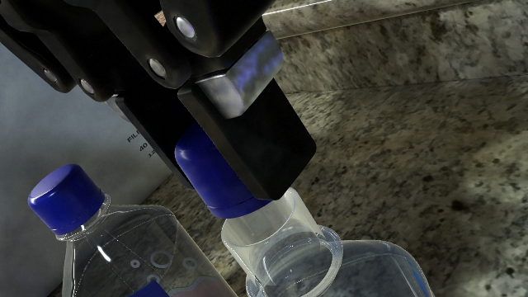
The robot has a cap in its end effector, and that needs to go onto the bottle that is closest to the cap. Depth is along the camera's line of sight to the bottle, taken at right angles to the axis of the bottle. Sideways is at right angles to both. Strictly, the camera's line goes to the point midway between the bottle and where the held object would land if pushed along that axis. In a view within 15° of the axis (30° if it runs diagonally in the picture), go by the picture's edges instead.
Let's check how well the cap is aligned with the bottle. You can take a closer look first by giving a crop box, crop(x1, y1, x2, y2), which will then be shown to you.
crop(180, 147, 330, 297)
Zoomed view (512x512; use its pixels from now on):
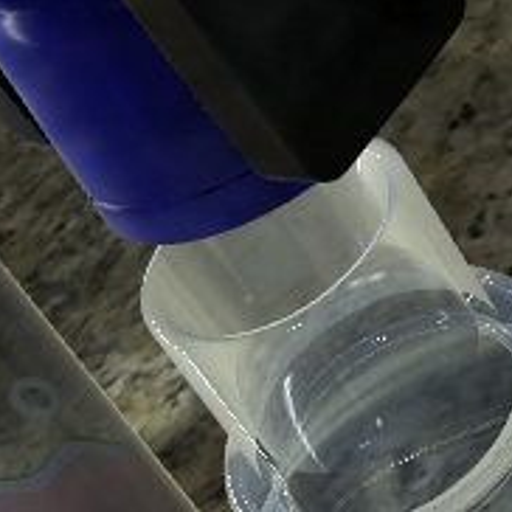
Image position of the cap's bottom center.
[256, 124]
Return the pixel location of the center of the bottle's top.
[272, 236]
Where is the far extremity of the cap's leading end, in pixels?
[215, 66]
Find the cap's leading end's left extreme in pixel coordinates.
[106, 222]
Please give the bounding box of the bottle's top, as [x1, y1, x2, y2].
[141, 130, 409, 354]
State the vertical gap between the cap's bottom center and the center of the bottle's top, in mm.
5.1
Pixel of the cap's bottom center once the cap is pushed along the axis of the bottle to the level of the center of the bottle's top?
[284, 166]
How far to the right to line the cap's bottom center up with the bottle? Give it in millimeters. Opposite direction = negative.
-4.2
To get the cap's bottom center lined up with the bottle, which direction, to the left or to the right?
left
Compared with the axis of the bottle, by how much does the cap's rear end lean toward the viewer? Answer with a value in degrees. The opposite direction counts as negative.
-3.8
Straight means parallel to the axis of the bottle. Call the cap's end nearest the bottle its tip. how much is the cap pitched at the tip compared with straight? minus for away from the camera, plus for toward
+3.8°
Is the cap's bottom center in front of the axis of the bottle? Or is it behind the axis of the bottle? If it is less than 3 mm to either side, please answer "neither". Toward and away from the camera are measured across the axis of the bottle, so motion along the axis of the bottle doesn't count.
behind
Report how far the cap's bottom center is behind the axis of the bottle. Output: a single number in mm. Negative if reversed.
+8.2
